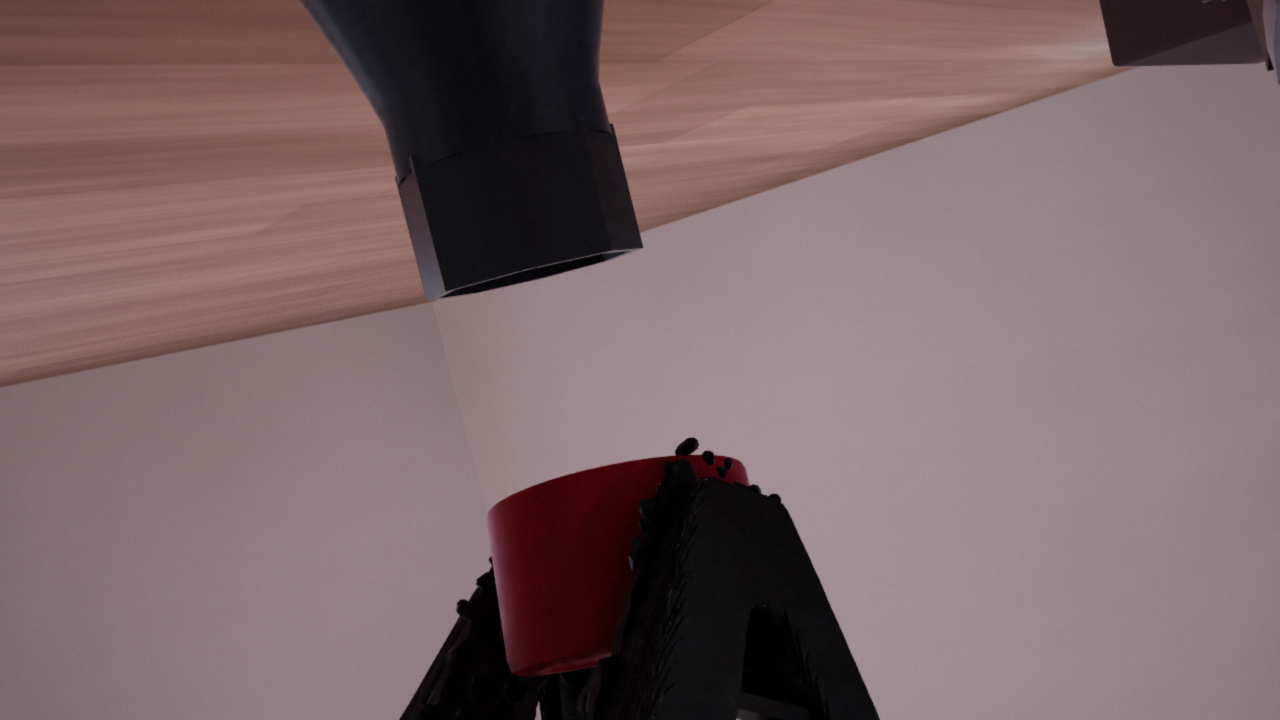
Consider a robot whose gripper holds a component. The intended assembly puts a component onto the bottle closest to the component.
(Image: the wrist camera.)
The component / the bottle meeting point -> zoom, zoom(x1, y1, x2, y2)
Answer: zoom(330, 140, 810, 620)
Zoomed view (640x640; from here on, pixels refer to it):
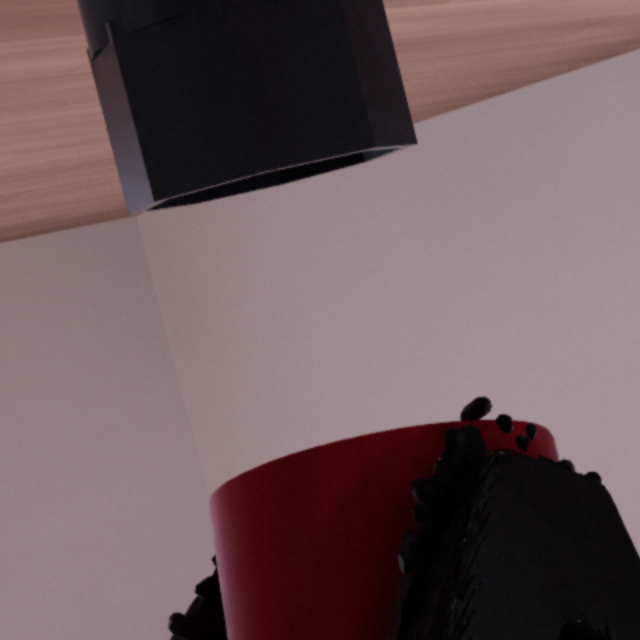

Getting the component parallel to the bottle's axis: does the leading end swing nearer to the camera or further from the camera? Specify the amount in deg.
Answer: 21° nearer

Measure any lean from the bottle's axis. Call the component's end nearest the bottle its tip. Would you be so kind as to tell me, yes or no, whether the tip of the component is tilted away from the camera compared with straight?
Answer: Yes

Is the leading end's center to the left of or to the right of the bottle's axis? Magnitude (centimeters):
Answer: 0.3 cm right
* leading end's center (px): (382, 469)
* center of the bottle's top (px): (273, 179)
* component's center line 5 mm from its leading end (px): (392, 523)
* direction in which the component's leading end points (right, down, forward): [-0.19, -0.93, 0.32]
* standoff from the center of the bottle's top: 2.8 cm
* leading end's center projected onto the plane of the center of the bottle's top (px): (307, 171)
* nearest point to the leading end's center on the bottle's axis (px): (348, 479)
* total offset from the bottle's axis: 0.3 cm
